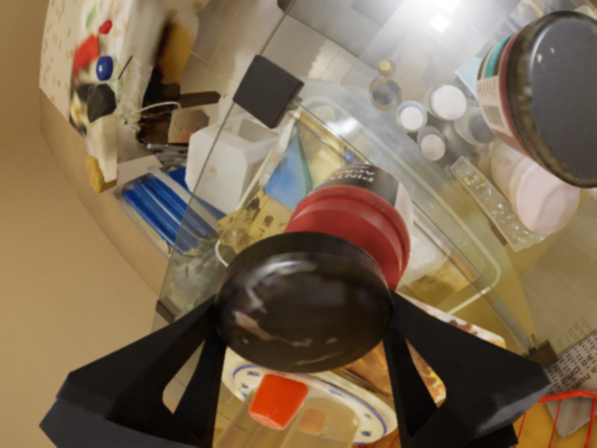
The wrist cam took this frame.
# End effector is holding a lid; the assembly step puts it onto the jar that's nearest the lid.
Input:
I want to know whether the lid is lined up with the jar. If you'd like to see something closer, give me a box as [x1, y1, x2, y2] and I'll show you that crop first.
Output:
[210, 140, 510, 440]
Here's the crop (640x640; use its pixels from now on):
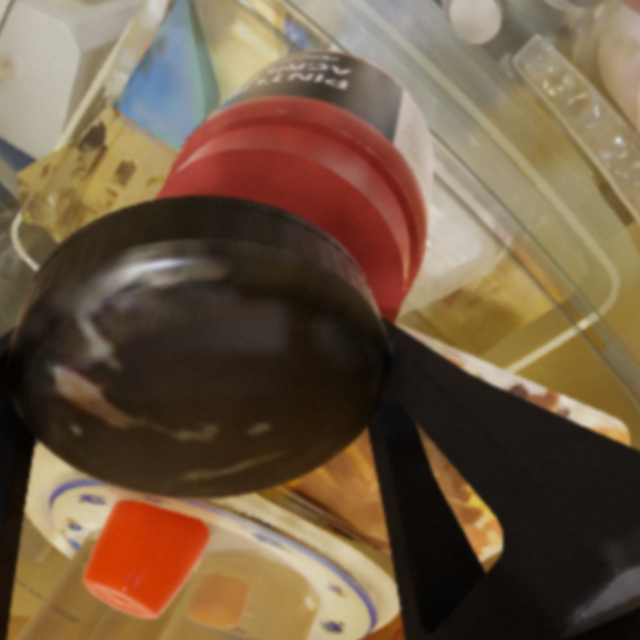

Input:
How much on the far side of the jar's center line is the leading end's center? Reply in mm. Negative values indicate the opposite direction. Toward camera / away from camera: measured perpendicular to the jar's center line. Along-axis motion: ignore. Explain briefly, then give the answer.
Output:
Leading end at (198, 351), jar at (267, 275)
Gap along the axis ≈ 26.2 mm
Pushed straight on, it lands at (243, 274)
Its miss has a component of 10.7 px further from the camera
Scale that way ≈ 3.4 px/mm
Offset = 10.7 / 3.4 = 3.1 mm
So: 3.1

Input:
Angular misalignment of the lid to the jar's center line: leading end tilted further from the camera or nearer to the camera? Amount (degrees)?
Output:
further, 8°

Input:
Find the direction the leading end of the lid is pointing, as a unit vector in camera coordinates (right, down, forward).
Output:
[0.00, -0.47, 0.88]

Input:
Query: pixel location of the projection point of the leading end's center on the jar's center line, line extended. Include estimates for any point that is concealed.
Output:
(226, 354)
